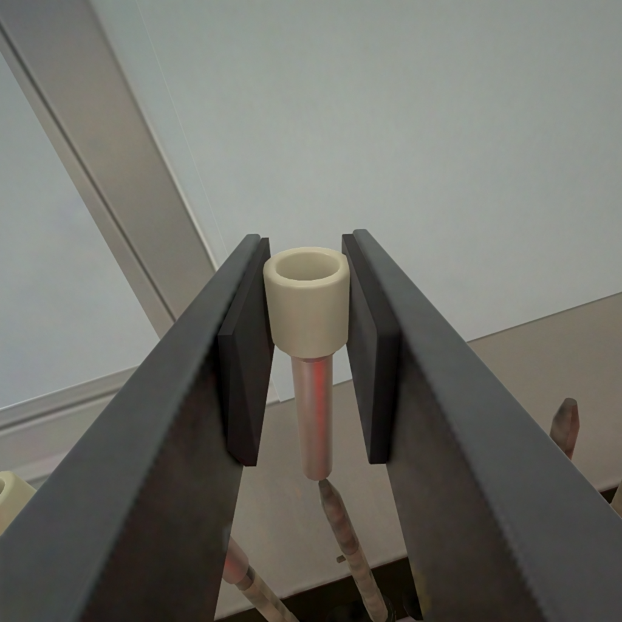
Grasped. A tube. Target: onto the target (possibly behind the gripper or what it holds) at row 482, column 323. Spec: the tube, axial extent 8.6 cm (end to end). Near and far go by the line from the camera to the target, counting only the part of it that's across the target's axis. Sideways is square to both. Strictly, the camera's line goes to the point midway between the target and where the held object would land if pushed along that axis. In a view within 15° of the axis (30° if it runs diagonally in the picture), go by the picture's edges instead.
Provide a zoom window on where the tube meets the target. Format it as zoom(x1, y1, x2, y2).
zoom(280, 420, 380, 520)
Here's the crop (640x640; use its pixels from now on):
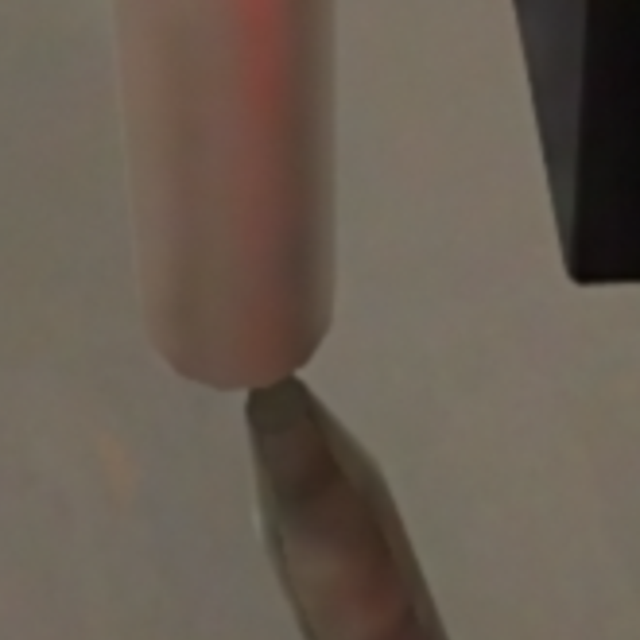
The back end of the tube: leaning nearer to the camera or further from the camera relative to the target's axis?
Nearer
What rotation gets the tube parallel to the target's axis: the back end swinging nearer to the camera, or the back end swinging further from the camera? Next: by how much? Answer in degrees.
7° further
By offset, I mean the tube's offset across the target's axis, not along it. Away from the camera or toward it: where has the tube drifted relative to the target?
Away from it
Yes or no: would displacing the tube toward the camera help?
Yes
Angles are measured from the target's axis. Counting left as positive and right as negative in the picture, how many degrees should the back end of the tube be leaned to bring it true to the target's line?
11°
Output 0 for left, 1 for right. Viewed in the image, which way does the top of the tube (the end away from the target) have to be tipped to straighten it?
0
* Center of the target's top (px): (277, 402)
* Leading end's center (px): (236, 292)
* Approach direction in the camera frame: [0.25, 0.82, 0.51]
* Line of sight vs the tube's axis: 30°
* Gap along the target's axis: 5.6 mm
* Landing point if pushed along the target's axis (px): (258, 344)
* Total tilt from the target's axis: 13°
